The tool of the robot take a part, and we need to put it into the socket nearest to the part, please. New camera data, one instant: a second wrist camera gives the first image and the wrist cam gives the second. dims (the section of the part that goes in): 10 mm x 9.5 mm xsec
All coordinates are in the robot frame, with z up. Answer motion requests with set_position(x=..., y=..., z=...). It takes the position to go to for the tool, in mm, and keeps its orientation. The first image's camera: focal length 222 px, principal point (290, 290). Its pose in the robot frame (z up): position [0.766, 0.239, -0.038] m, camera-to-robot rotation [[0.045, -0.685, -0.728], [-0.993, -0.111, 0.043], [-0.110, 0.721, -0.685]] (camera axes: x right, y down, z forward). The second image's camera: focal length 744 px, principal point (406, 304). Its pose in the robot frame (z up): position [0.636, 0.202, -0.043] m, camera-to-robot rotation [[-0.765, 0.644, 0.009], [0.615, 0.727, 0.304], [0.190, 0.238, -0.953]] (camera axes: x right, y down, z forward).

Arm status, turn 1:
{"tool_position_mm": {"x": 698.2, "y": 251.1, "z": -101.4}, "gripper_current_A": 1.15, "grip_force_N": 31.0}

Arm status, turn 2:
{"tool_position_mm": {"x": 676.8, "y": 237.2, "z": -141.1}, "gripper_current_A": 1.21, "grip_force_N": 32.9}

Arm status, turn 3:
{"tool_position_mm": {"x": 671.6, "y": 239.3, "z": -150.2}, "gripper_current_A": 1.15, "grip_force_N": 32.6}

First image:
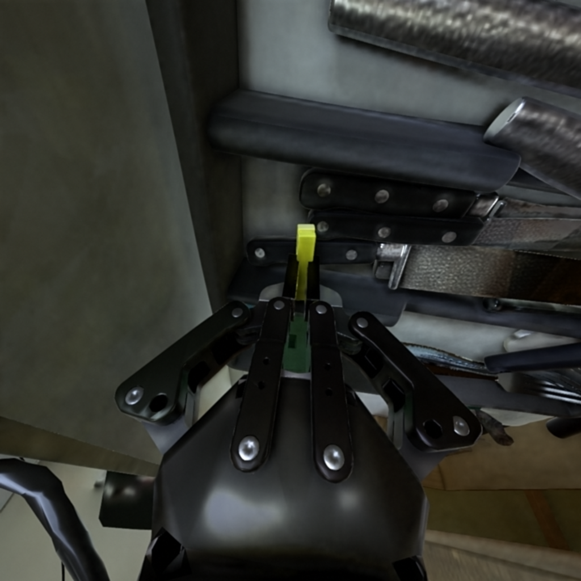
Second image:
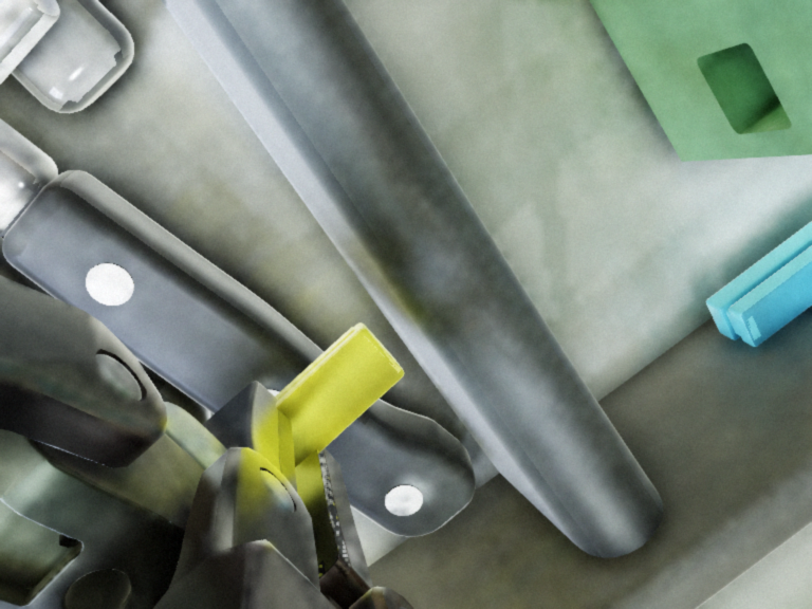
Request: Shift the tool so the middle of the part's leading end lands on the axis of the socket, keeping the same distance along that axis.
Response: set_position(x=671.6, y=239.3, z=-150.5)
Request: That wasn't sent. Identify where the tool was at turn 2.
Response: {"x": 676.8, "y": 237.2, "z": -141.1}
